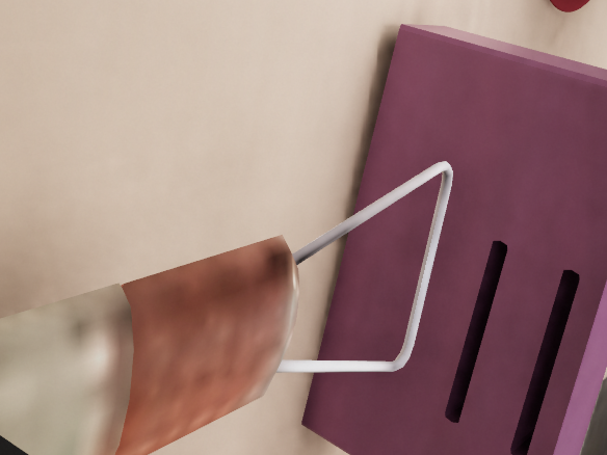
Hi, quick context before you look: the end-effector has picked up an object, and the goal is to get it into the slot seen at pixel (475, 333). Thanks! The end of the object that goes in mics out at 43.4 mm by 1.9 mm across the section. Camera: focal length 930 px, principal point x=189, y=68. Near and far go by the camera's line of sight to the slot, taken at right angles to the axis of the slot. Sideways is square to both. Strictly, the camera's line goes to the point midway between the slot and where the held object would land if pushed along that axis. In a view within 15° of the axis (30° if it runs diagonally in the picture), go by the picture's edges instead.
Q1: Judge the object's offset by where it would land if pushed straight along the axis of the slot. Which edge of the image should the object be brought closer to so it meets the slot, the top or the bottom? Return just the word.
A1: bottom
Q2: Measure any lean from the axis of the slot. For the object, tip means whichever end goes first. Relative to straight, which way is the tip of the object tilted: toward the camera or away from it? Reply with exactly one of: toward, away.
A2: toward
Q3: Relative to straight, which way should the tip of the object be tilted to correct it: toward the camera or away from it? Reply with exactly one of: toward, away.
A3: away
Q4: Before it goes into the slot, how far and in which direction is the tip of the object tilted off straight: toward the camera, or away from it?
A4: 3° toward the camera
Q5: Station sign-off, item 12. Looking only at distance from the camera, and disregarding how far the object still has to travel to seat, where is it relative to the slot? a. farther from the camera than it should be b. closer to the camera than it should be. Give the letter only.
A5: b
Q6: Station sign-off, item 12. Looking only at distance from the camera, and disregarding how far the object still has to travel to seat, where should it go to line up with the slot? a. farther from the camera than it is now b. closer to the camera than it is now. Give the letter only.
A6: a
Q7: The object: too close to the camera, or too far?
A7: Too close
